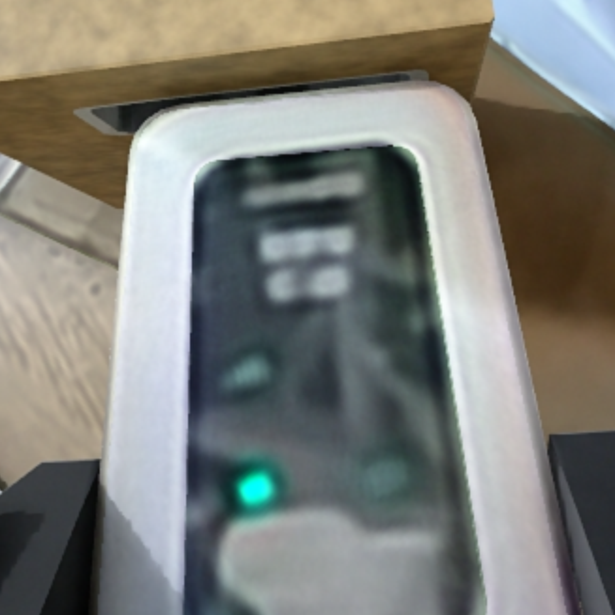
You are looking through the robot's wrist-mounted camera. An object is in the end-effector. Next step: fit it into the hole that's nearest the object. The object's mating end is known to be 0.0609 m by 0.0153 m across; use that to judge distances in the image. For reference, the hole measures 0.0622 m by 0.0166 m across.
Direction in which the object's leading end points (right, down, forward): [-0.06, -0.88, 0.48]
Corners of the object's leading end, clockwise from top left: (155, 102), (437, 70), (434, 113), (178, 141)
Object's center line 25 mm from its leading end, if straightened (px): (309, 241)
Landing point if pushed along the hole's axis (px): (299, 88)
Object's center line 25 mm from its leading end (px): (307, 231)
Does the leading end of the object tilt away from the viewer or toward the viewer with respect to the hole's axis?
Away
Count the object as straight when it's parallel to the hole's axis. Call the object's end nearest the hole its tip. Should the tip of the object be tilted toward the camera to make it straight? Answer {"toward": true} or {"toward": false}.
{"toward": true}
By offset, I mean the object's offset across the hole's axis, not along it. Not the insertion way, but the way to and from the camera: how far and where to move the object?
7.8 mm farther from the camera
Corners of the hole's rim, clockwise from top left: (86, 108), (412, 71), (412, 102), (120, 134)
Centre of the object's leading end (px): (300, 107)
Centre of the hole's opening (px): (254, 105)
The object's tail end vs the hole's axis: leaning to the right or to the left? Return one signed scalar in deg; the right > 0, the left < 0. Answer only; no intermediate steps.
-1
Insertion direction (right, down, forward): [-0.07, -0.96, 0.26]
